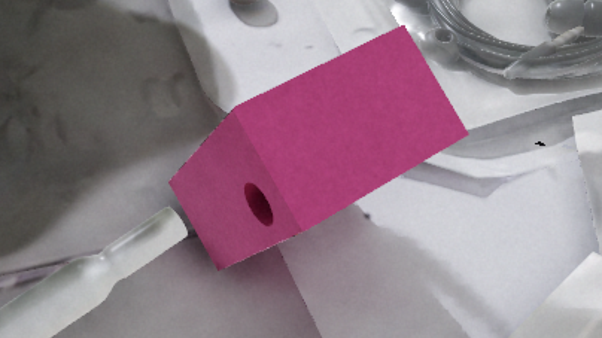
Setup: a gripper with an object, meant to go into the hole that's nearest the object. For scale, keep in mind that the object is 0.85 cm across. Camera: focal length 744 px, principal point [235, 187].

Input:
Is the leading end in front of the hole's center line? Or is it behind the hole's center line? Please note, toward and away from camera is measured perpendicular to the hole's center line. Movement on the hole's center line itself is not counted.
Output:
in front
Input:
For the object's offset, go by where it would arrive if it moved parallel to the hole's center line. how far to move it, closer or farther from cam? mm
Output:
farther, 8.2 mm
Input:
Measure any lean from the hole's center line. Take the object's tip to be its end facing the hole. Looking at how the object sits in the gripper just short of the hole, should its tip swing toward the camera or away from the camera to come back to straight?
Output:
Its tip should swing 9° away from the camera.
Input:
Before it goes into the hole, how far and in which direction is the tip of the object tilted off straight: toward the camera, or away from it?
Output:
9° toward the camera
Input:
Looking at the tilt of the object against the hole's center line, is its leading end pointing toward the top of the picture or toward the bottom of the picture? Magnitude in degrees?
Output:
5° up
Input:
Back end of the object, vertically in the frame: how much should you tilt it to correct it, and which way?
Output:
5°, up
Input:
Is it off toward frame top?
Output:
Yes
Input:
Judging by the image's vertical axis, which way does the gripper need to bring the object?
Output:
Down
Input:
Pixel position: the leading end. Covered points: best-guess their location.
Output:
[179, 219]
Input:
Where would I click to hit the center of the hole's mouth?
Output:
[258, 204]
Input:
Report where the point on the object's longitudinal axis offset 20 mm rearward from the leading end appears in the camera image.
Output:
[79, 286]
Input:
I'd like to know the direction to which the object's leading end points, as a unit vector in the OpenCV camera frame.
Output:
[0.81, -0.55, 0.23]
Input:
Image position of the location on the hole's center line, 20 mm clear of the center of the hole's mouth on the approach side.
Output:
[169, 253]
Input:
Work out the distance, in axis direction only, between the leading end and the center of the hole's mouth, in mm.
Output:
17.8
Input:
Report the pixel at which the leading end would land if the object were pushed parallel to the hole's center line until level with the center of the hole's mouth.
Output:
[262, 175]
